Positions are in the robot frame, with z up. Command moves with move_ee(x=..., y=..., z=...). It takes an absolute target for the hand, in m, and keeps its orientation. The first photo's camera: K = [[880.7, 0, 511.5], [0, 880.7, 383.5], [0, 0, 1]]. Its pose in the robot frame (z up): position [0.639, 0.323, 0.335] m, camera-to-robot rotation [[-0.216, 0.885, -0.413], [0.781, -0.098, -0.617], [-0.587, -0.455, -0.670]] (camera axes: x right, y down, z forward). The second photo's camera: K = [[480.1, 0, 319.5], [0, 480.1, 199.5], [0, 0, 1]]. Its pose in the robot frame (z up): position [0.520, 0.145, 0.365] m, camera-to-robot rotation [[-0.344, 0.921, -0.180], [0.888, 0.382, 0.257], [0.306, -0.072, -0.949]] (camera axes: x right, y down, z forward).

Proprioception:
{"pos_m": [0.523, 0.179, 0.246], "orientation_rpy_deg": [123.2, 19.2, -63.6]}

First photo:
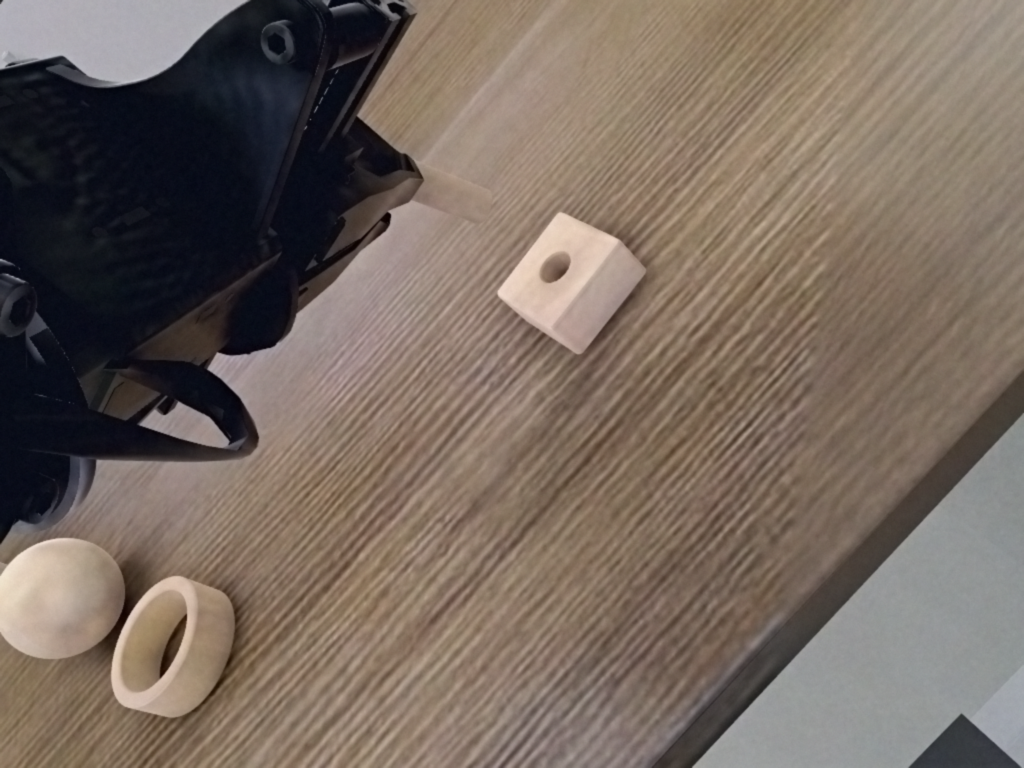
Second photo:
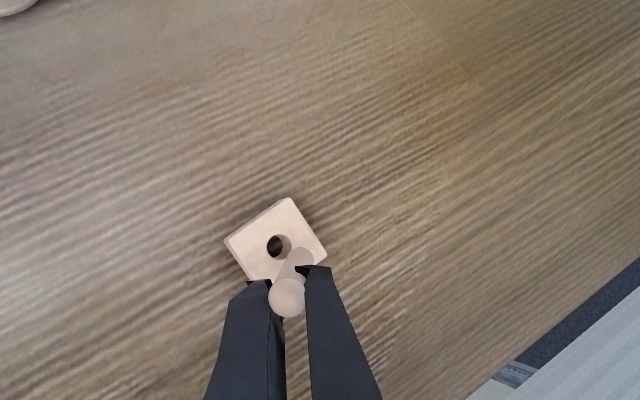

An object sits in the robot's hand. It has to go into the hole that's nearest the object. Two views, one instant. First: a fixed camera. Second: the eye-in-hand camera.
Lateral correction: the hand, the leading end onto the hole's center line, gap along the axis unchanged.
move_ee(x=0.519, y=0.178, z=0.246)
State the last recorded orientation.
[123.2, 19.2, -63.6]
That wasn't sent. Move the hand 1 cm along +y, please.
move_ee(x=0.523, y=0.189, z=0.246)
